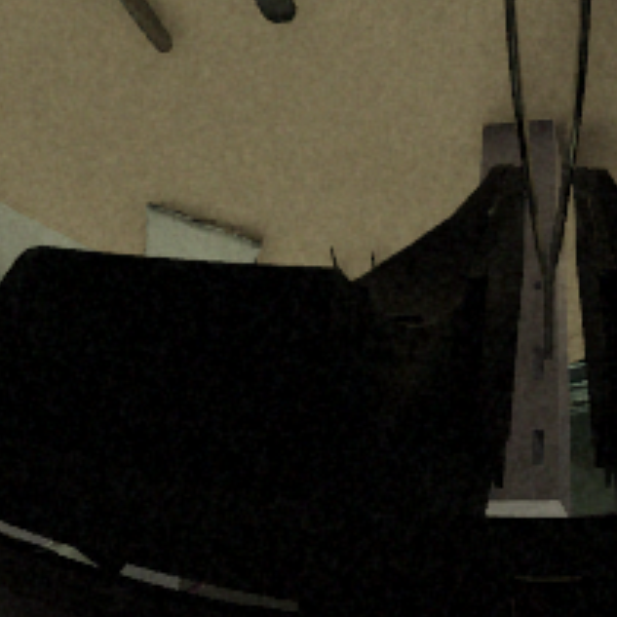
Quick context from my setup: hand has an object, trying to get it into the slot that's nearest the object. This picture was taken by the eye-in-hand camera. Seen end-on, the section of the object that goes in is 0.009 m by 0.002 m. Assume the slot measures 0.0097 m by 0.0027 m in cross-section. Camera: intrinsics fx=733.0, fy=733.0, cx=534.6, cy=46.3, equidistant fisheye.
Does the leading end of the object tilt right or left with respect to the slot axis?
left
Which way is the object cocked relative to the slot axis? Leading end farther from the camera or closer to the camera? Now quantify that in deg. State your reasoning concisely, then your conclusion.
If it were straight, the object would be seen about 23° from end-on
It's seen about 32° from end-on
Its tail end leans 32 - 23 = 9° farther from the camera, so its leading end points closer to the camera
Final answer: closer, 9°
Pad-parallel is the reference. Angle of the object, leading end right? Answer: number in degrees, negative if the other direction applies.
-1
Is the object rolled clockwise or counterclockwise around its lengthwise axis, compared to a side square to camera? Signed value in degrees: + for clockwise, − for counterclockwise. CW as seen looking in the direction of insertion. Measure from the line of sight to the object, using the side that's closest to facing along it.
-1
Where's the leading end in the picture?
(547, 353)
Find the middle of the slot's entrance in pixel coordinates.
(538, 362)
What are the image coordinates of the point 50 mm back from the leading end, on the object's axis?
(547, 221)
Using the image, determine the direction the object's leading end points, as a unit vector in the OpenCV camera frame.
[0.01, 0.83, 0.56]
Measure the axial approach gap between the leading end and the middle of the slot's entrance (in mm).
10.0 mm
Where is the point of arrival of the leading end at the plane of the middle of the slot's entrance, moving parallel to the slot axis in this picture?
(552, 367)
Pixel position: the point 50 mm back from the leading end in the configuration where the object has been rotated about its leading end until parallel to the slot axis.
(519, 257)
